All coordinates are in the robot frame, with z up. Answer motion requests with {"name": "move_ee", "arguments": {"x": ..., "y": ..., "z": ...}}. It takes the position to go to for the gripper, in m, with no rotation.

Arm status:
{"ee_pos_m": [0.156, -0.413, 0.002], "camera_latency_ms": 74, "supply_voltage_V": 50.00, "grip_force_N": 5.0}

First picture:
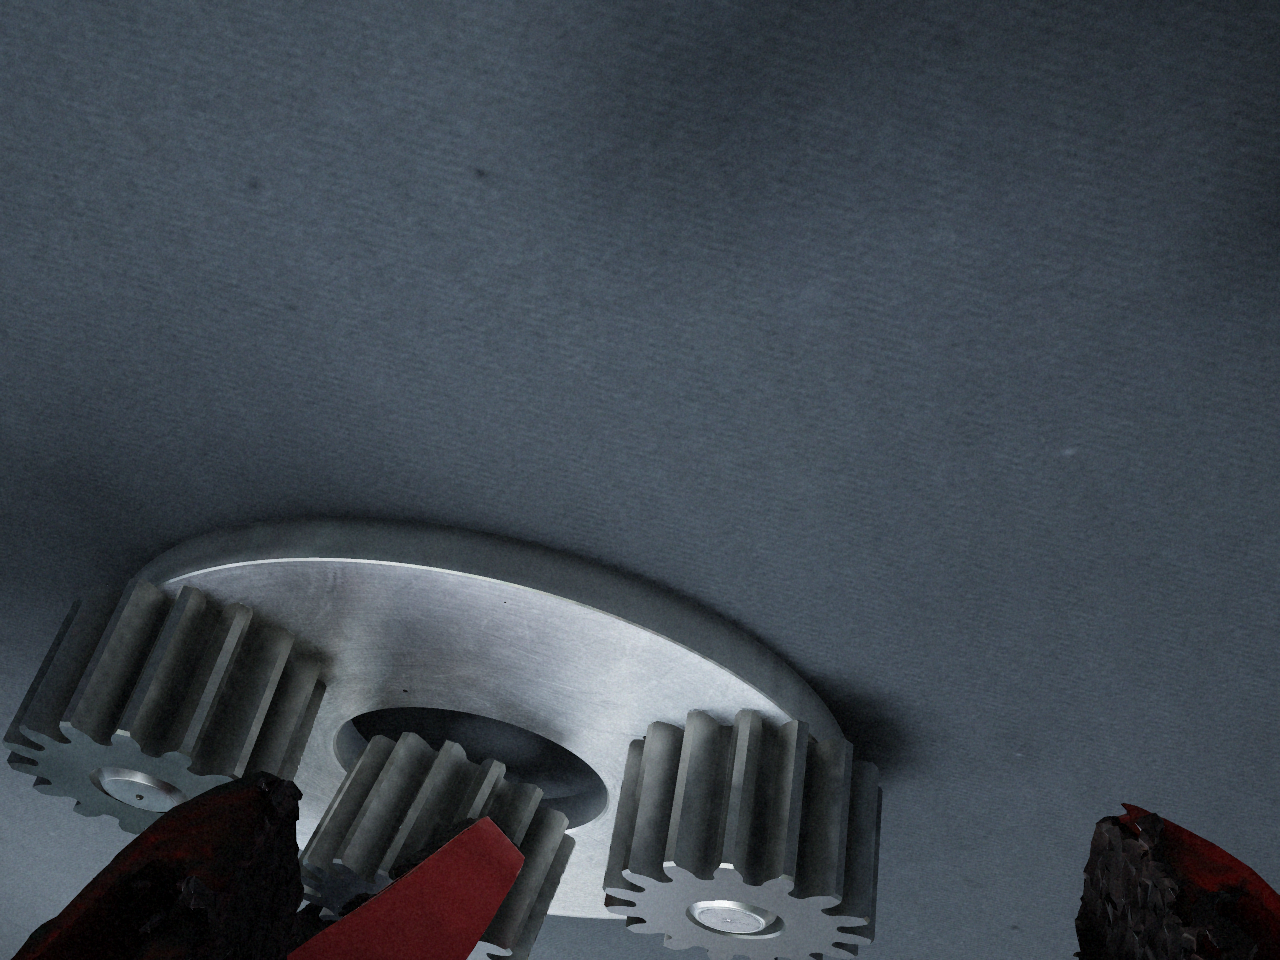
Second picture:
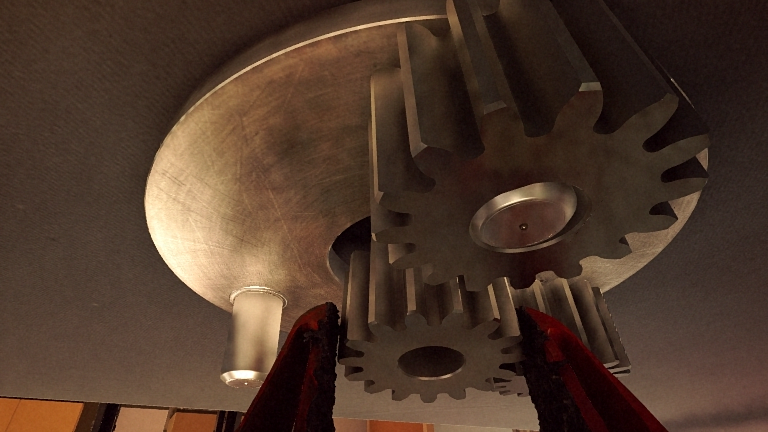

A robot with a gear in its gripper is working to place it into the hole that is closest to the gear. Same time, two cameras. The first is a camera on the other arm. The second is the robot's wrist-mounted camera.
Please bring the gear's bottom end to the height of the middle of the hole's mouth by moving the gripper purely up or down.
{"name": "move_ee", "arguments": {"x": 0.156, "y": -0.413, "z": -0.003}}
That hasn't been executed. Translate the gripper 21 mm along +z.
{"name": "move_ee", "arguments": {"x": 0.156, "y": -0.413, "z": 0.023}}
